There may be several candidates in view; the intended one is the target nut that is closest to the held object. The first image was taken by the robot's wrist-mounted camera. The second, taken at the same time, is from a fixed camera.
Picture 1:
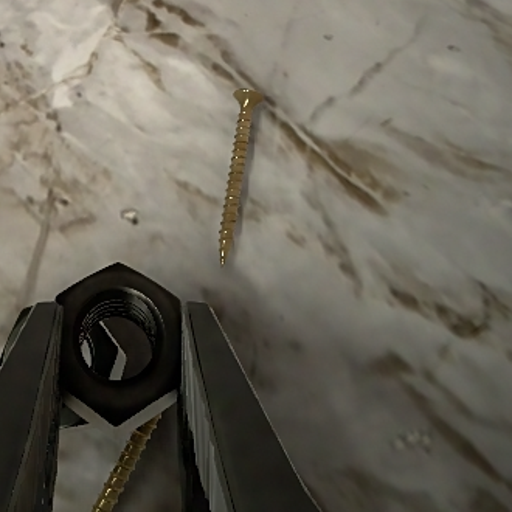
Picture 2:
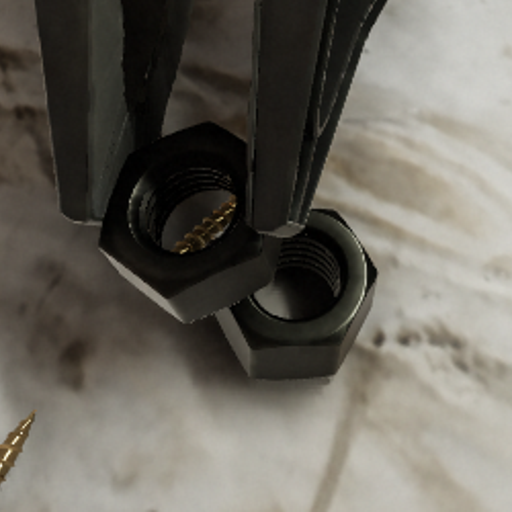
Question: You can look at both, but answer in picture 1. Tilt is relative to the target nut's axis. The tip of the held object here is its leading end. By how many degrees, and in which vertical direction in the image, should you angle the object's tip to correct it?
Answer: 7.8° up

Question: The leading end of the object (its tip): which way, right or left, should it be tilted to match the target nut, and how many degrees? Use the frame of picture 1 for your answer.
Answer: Right, 9.2°

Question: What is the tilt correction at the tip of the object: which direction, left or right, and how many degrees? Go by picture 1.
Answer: Right, 9.2°

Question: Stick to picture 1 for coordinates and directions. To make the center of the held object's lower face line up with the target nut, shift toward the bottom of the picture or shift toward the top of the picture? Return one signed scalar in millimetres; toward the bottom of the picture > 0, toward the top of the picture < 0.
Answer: -0.4
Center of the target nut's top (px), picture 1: (54, 361)
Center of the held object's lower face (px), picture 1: (116, 357)
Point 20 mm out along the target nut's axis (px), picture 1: (24, 344)
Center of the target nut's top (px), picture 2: (297, 271)
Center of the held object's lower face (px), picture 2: (207, 236)
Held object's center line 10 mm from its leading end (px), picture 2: (190, 206)
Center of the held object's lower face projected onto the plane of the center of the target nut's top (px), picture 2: (209, 259)
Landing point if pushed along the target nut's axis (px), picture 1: (122, 362)
